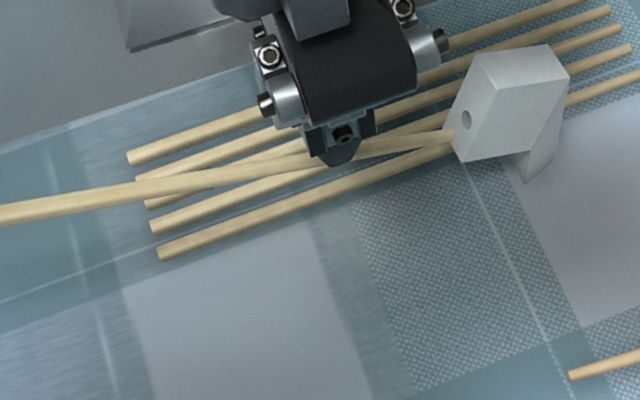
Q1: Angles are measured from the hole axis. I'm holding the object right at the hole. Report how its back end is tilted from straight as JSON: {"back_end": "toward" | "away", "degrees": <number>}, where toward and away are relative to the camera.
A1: {"back_end": "away", "degrees": 2}

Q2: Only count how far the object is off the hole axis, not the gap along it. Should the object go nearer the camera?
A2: No

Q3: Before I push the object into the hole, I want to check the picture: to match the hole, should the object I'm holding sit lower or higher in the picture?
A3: higher

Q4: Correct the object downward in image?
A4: No

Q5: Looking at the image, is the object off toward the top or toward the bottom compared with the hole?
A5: It's off toward the bottom of the image.
